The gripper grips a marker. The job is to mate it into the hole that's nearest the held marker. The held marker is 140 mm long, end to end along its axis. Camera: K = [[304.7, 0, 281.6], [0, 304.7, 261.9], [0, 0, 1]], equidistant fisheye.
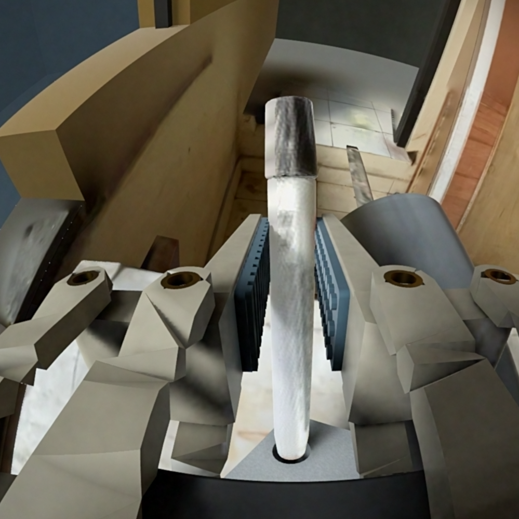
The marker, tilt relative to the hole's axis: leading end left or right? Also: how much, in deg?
Left, 1°
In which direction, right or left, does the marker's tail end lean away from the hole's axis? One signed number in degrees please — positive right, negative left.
1
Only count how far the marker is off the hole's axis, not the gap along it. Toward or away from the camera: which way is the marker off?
Toward the camera
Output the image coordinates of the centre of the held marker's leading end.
(290, 450)
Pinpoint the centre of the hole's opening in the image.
(291, 449)
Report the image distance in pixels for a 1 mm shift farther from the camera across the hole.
1.5
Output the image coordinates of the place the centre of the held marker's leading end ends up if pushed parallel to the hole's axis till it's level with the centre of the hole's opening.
(291, 452)
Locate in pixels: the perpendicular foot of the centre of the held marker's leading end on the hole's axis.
(290, 447)
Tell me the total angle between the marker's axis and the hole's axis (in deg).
1°
